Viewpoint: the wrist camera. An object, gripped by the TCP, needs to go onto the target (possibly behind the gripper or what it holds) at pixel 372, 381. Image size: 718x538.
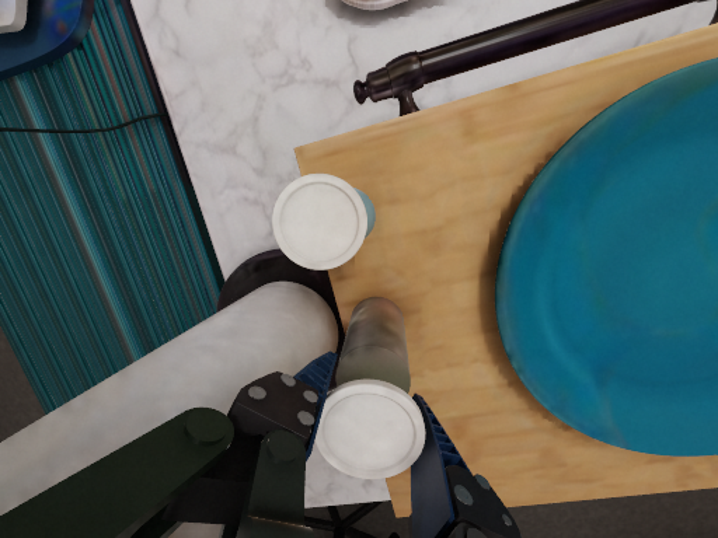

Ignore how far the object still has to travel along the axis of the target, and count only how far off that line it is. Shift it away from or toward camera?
Away
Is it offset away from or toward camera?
Toward
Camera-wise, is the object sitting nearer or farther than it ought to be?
nearer
